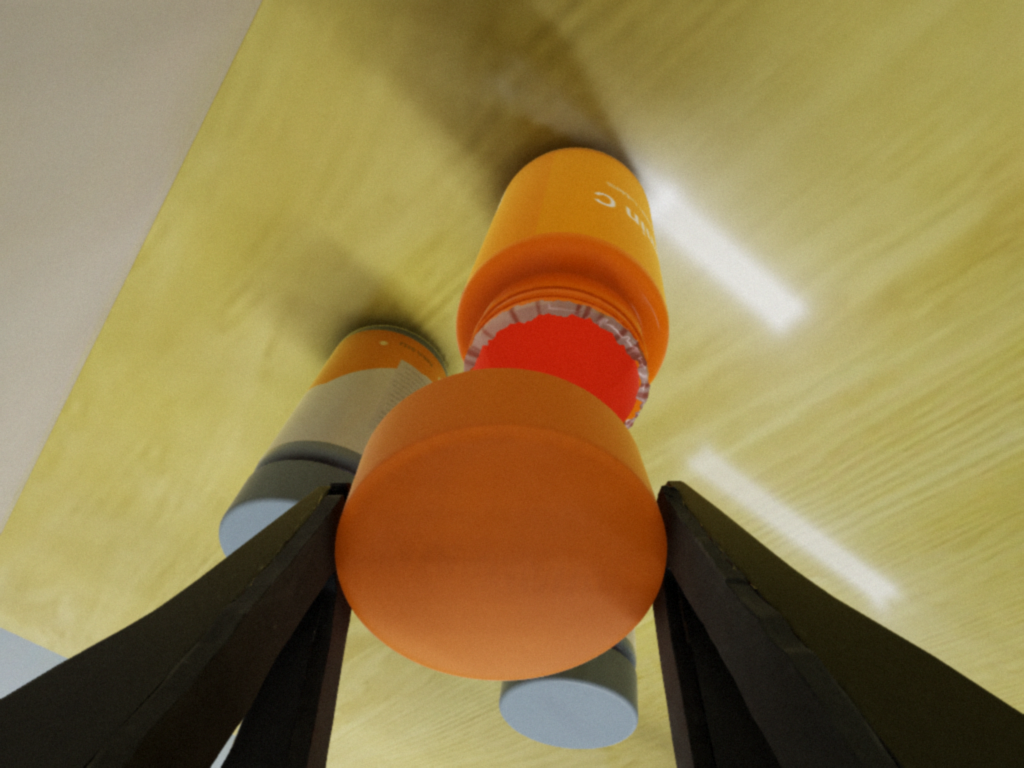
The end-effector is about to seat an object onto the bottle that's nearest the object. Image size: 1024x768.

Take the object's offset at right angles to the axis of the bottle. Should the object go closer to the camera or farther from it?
Closer
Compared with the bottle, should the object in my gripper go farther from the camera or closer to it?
It should go closer to the camera.
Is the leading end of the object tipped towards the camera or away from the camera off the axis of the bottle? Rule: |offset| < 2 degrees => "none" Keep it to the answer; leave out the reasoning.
away
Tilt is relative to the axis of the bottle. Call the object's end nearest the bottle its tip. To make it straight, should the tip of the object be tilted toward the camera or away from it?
The tip should be tilted 10° toward the camera.
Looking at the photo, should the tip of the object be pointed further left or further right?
It should be pointed further right.
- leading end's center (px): (501, 496)
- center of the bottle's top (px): (554, 385)
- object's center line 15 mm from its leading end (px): (501, 555)
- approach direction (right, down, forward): [0.13, -0.58, 0.80]
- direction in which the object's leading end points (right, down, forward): [-0.02, -0.44, 0.90]
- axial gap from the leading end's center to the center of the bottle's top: 32.0 mm
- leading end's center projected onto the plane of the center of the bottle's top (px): (522, 389)
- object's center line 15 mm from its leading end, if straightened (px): (488, 566)
